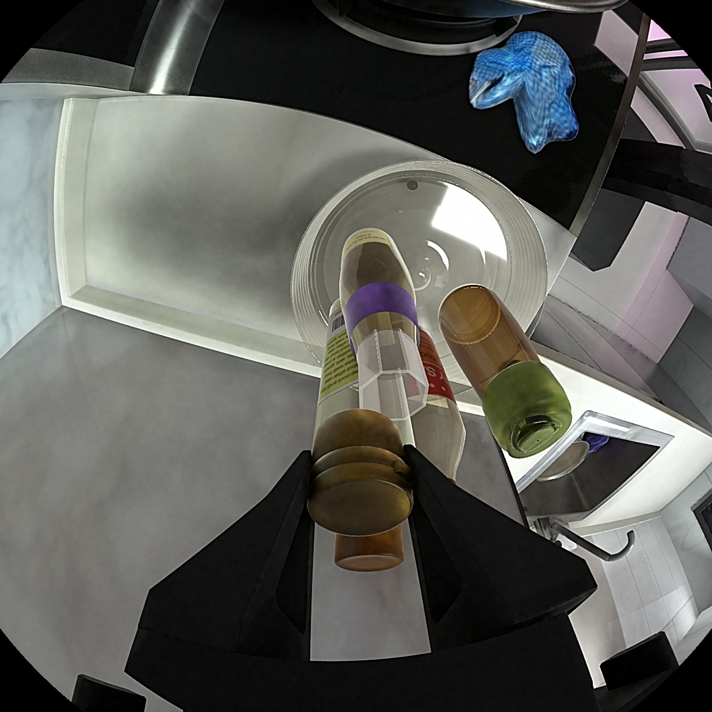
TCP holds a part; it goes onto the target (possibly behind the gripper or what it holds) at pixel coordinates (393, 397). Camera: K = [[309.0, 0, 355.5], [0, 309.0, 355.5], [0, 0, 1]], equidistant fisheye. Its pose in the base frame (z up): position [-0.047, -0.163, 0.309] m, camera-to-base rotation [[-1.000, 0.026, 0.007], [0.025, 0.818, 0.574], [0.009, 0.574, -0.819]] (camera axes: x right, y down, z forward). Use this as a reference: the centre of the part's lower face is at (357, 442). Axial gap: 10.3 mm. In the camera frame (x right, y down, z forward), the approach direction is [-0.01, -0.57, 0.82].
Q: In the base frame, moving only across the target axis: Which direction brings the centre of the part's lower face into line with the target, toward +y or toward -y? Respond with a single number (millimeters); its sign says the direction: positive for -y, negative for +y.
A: 14
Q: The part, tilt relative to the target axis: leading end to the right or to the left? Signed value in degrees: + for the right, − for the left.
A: -2
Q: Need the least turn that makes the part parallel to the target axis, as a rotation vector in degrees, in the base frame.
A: [-9, 1, 0]
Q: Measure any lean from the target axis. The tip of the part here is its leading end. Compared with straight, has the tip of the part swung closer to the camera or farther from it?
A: farther
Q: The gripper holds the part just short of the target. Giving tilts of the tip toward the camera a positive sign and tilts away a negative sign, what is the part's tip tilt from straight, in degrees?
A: -9°
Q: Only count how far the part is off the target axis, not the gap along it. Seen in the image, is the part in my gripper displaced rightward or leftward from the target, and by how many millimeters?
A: Leftward, 15 mm
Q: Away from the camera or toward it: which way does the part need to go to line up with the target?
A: toward
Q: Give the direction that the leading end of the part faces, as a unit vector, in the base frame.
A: [0.02, 0.16, -0.99]
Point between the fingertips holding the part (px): (357, 460)
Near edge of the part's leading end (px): (352, 407)
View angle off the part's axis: 42°
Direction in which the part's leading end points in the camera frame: [-0.03, -0.43, 0.90]
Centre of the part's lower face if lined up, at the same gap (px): (396, 416)
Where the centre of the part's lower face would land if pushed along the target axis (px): (357, 423)
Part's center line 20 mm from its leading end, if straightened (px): (358, 486)
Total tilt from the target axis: 9°
